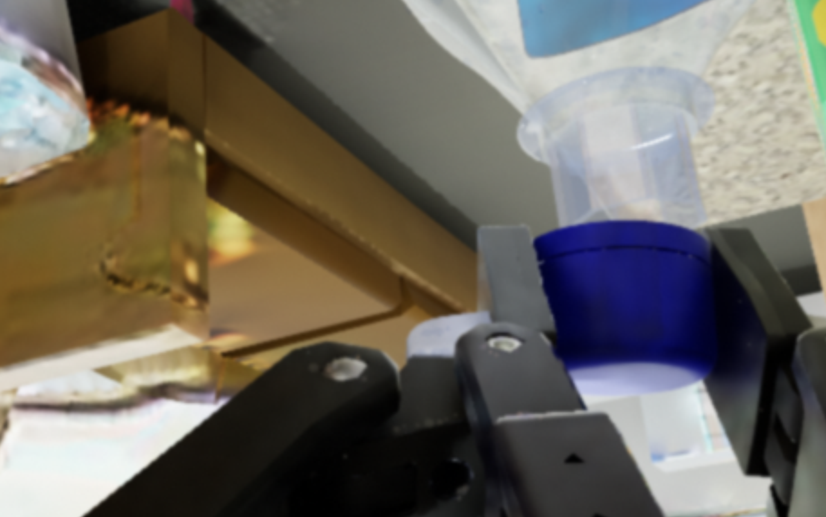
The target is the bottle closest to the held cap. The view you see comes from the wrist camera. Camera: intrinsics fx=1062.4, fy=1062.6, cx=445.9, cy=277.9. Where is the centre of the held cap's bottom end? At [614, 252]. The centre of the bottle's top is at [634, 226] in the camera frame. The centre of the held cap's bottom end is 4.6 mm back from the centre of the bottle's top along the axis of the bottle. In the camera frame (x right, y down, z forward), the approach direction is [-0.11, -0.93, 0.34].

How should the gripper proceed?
Tilt the held cap's tail end 7.0° right, pivoting on its leading end. Move the held cap 3.8 mm right and 2.5 mm away from the camera. Then push it straight on.
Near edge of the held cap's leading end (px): [607, 220]
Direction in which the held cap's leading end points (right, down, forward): [0.01, -0.95, 0.30]
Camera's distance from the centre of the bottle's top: 17.3 cm
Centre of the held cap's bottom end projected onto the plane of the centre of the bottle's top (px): [609, 225]
